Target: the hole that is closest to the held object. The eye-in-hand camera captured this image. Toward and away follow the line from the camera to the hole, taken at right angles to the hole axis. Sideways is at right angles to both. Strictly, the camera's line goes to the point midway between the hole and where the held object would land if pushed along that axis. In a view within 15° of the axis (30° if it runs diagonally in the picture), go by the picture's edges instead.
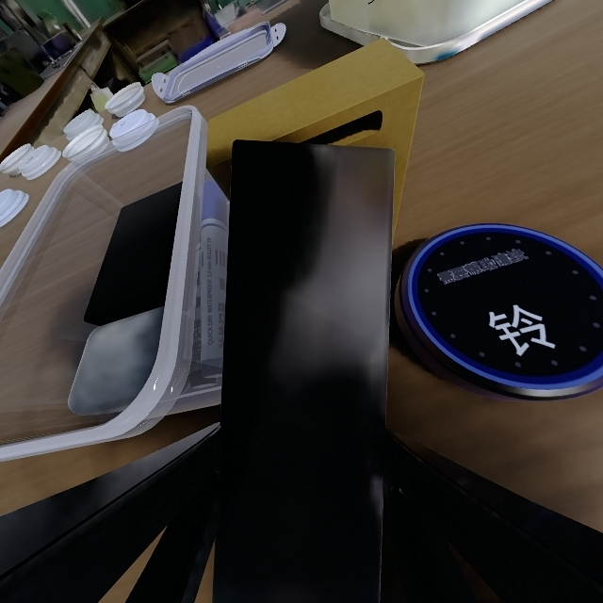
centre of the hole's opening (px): (308,149)
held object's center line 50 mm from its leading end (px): (307,315)
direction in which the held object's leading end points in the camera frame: [0.04, -1.00, 0.01]
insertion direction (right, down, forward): [-0.17, -0.88, 0.45]
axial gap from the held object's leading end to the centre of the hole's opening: 8.4 mm
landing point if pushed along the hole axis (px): (308,132)
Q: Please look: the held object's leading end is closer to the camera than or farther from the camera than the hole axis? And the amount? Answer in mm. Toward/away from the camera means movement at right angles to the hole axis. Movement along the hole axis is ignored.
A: closer, 4.6 mm
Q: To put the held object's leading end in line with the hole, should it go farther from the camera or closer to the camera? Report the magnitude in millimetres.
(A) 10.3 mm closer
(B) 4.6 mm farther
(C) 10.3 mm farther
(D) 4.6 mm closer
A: B
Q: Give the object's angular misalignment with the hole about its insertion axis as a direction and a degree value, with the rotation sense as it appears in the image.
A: clockwise 15.1 deg
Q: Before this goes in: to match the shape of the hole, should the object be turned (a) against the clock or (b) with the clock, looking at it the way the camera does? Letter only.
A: a
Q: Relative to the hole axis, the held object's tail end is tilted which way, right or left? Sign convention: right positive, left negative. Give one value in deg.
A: -20.5
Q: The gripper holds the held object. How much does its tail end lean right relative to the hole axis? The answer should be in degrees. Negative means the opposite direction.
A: -20.5
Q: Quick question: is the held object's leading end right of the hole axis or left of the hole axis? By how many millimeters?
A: right, 1.8 mm
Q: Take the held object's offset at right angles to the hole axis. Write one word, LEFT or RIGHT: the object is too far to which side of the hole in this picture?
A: RIGHT
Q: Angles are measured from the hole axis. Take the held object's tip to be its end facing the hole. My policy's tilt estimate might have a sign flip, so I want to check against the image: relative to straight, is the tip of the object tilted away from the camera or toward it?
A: The tip is tilted toward the camera.
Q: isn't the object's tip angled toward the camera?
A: yes
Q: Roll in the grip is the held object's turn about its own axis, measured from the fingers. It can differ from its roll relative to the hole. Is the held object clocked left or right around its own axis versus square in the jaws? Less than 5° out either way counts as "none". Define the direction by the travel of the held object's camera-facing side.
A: none
